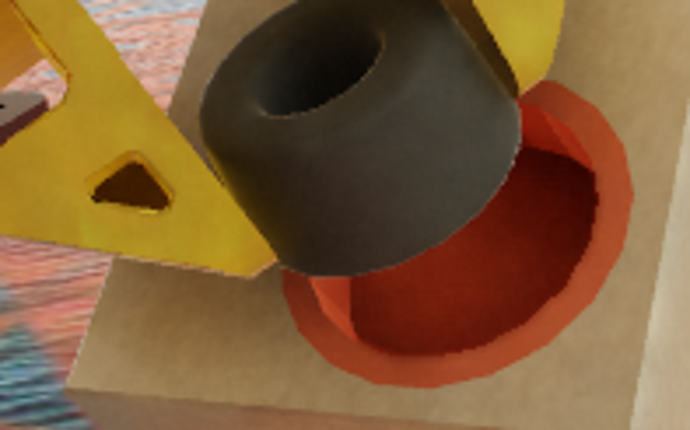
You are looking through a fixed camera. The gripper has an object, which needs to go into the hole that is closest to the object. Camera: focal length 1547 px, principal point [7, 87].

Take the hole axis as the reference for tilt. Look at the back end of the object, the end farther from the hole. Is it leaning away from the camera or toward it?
Away
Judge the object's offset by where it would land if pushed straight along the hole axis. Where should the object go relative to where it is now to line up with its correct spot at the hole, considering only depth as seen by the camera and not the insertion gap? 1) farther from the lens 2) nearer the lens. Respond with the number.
2
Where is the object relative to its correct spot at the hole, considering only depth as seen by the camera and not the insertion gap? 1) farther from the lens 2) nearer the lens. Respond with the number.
1
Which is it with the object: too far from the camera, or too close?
Too far from the camera, 2 mm.
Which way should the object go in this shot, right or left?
It should go right.
